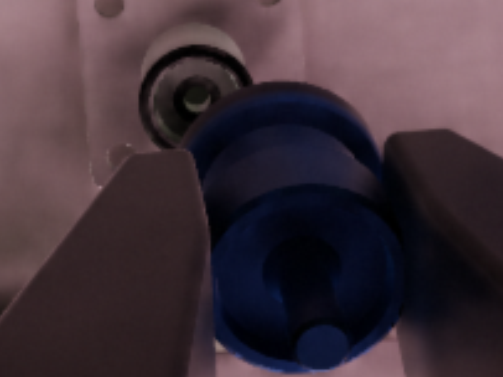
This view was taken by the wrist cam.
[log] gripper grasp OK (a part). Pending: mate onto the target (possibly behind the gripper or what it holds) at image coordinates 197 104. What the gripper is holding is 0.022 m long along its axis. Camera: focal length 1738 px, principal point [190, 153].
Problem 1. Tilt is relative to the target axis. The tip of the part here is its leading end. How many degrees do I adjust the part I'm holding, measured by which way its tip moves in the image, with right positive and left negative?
3°
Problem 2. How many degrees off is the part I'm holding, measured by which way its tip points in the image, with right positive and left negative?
-3°
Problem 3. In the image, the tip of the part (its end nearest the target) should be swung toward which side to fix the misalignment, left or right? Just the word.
right
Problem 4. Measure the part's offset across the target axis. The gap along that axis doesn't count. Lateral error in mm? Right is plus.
5.2 mm
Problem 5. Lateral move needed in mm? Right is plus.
-5.2 mm
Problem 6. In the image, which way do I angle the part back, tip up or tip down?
Tip down
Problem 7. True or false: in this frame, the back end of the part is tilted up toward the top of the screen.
False
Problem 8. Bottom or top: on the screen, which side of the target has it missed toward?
bottom
